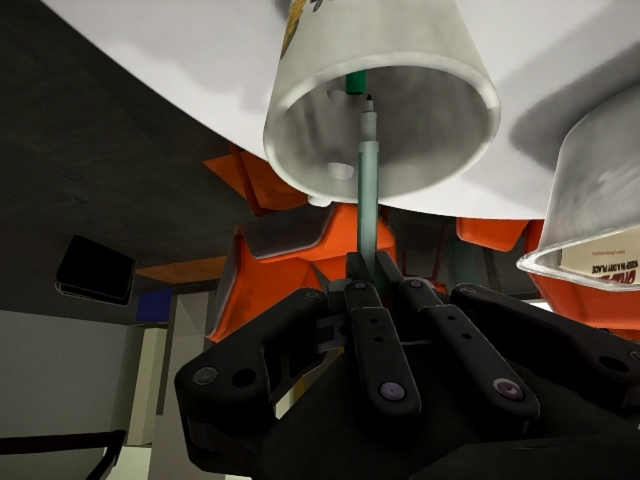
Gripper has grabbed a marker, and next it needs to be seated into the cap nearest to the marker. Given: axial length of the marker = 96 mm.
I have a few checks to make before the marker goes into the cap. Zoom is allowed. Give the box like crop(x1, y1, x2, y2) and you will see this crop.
crop(330, 50, 430, 150)
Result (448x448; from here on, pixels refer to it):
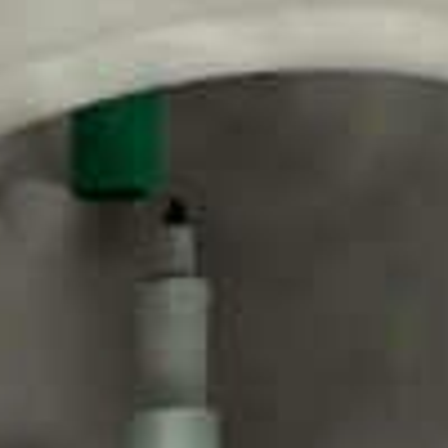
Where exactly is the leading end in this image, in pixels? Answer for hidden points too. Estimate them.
x=176, y=198
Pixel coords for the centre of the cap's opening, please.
x=114, y=194
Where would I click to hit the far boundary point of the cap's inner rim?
x=114, y=201
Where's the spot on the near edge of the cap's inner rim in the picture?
x=113, y=186
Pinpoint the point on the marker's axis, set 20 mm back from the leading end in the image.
x=173, y=398
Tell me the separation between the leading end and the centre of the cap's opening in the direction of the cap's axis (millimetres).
2.6 mm
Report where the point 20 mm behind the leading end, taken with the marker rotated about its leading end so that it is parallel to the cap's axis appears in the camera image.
x=171, y=398
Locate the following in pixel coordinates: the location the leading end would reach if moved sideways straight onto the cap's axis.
x=113, y=219
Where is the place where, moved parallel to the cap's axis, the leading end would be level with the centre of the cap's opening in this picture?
x=176, y=171
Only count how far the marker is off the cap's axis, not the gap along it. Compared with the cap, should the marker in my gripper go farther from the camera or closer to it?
It should go farther from the camera.
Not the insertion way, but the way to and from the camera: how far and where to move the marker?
9.3 mm farther from the camera
